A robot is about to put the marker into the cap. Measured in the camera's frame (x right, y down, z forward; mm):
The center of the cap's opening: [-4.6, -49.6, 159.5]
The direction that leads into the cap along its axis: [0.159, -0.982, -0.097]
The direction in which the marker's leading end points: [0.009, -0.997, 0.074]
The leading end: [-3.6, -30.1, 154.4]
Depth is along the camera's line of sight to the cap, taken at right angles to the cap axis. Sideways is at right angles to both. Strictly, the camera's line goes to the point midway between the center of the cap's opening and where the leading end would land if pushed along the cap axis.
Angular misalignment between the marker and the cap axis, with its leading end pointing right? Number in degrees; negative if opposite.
-8

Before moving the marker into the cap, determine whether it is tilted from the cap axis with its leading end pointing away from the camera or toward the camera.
away

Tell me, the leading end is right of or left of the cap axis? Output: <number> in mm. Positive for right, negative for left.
3.6

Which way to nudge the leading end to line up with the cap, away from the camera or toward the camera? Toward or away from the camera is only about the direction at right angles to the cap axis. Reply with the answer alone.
away
